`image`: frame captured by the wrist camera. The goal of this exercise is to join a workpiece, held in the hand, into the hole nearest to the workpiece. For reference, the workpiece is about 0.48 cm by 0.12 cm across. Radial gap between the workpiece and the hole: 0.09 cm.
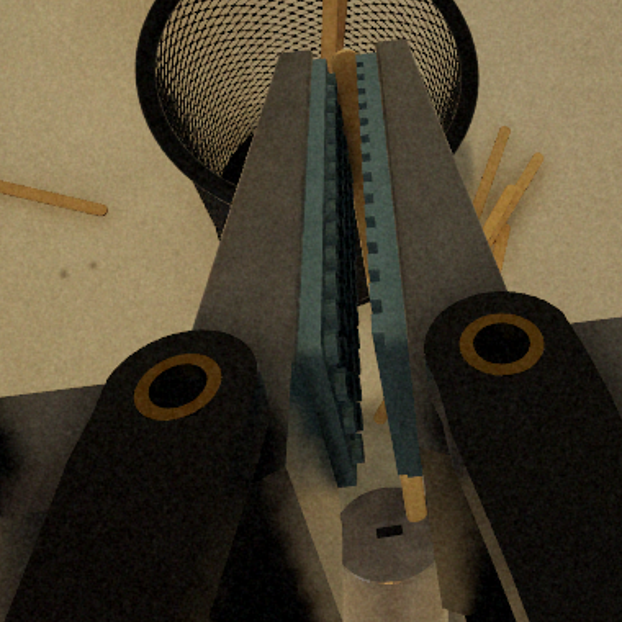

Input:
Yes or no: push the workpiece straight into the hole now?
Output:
No. Swing the workpiece's back end 4 degrees to the right, pivoting on its leading end. Turn it 6 degrees clockwise, as seen from its back end. Shift the workpiece 7.0 mm to the left and 7.0 mm away from the viewer. Then push it straight in.
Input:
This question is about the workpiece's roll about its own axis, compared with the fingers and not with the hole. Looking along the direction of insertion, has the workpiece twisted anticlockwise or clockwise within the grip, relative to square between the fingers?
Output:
anticlockwise
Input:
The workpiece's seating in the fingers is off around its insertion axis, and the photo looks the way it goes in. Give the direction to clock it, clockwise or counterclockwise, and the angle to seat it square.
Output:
clockwise, 10°
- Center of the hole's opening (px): [389, 531]
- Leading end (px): [417, 519]
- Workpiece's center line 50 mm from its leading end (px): [392, 358]
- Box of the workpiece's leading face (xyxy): [407, 514, 427, 524]
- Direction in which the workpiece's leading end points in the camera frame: [0.08, 0.82, 0.56]
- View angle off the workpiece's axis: 38 degrees
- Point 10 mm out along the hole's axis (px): [387, 505]
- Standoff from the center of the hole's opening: 12.5 mm
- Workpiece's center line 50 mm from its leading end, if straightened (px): [410, 354]
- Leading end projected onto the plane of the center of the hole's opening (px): [418, 552]
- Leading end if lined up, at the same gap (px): [387, 498]
